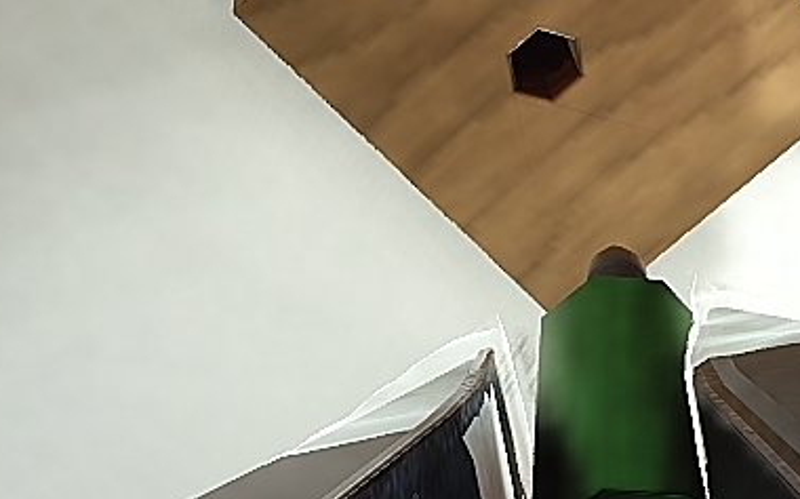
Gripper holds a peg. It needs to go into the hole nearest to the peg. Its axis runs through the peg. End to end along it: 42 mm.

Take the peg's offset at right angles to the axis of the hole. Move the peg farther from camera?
No
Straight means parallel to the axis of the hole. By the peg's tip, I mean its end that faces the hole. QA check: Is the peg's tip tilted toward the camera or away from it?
The tip is tilted 8° away from the camera.
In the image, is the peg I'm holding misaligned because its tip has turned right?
Yes
